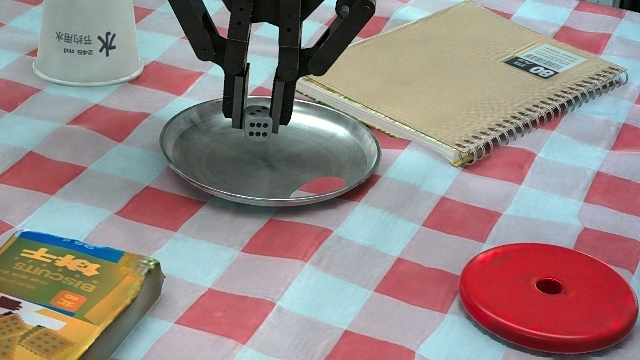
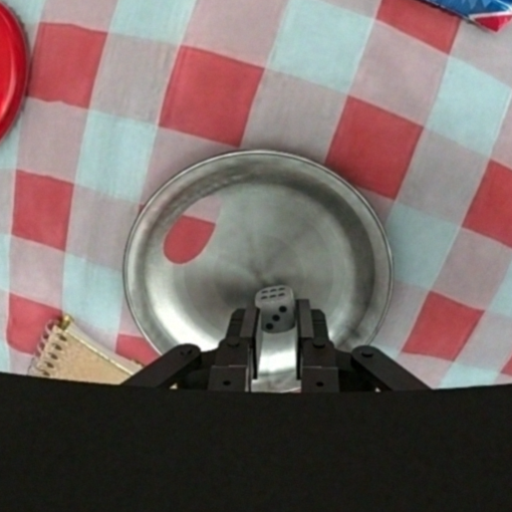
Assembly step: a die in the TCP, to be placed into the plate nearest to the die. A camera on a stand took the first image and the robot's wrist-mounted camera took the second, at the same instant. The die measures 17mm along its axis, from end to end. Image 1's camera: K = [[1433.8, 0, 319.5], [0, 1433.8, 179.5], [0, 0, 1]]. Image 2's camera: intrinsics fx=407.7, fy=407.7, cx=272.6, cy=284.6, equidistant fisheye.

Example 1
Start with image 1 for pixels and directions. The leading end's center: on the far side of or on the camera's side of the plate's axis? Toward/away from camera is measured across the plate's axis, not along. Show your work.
Image 1: leading end at [256, 135], plate at [270, 145]
Image 2: leading end at [277, 301], plate at [256, 287]
Let g be the gap along the axis, d the offset away from image 1's camera, and s the offset to the right in image 1
s ≈ -9.5 mm
In image 1 it looks 5.9 mm out along the axis: 0.89 g + 0.46 d = 5.9
In image 2 it looks 5.9 mm out along the axis: 0.43 g + 0.89 d + 0.17 s = 5.9
Solving: g = 3.0 mm, d = 7.0 mm
Answer: Far side

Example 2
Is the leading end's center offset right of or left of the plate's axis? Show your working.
Leading end at [256, 135], plate at [270, 145]
Gap along the axis ≈ 2.9 mm
Pushed straight in, it lands at [255, 139]
Its miss has a component of 15.2 px left
Scale that way ≈ 1.6 px/mm
Offset = 15.2 / 1.6 = 9.5 mm
Answer: Left

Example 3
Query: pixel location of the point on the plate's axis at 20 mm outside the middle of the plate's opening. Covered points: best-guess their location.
[272, 117]

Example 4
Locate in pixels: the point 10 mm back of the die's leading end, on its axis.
[257, 121]

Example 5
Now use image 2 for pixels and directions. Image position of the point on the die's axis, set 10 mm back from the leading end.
[276, 310]

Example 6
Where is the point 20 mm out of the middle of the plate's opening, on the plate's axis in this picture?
[254, 306]

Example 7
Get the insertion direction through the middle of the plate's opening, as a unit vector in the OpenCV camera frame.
[0.01, -0.42, 0.91]

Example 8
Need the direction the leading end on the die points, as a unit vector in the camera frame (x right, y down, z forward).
[0.03, -0.42, 0.91]

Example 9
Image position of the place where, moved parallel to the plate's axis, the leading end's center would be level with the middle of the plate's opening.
[277, 298]
